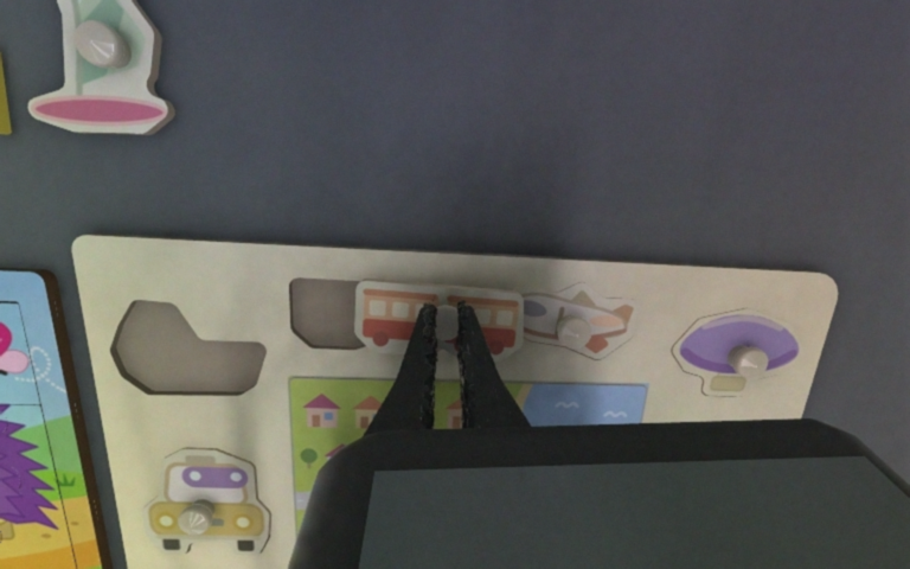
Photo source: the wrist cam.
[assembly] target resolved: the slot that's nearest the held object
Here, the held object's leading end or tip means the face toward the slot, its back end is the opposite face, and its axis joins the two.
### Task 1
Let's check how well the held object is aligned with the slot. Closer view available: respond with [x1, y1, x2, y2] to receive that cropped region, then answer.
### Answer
[160, 0, 720, 560]
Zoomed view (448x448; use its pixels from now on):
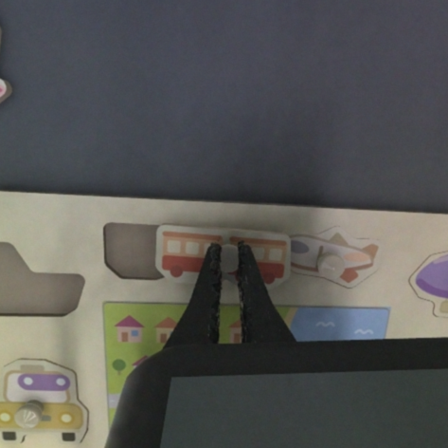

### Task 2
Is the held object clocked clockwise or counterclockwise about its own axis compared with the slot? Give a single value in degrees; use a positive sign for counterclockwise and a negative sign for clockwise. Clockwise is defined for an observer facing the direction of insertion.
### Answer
-1.5

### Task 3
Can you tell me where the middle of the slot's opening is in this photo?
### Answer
(171, 254)

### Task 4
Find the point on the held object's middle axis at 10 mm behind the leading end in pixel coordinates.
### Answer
(225, 263)

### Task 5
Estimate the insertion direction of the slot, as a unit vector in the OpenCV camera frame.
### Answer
[-0.05, -0.24, 0.97]

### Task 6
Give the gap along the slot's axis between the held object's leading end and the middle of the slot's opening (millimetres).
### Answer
2 mm

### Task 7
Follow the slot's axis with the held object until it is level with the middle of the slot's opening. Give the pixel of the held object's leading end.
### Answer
(224, 254)

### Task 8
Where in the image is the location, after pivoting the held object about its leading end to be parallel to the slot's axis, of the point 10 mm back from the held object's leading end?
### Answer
(225, 263)
